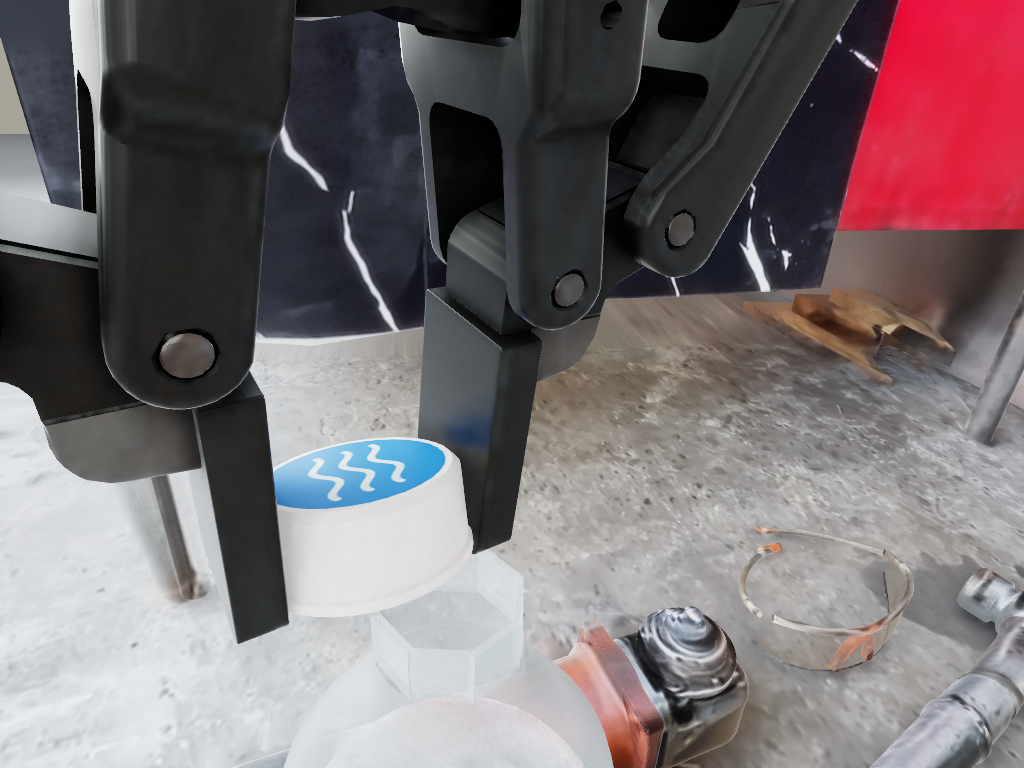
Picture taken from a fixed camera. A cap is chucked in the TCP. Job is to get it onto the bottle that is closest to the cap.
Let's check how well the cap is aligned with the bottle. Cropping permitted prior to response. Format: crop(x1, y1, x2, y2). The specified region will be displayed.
crop(130, 208, 690, 768)
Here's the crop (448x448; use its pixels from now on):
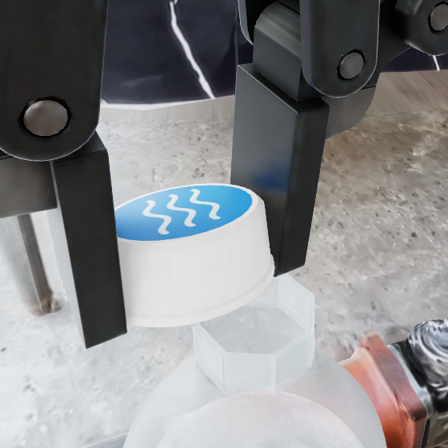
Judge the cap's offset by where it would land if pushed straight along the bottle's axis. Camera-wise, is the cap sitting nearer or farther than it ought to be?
nearer
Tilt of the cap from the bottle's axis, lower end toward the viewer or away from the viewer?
Toward
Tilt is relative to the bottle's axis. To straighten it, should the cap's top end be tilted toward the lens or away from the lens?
Toward the lens, 15 degrees.
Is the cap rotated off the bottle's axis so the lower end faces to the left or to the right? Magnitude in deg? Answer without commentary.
5 deg right
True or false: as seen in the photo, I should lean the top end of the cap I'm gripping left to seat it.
False
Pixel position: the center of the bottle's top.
x=255, y=309
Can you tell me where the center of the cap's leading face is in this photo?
x=192, y=277
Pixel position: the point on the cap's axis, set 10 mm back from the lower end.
x=184, y=229
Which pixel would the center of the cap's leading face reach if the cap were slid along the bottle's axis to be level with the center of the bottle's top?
x=195, y=320
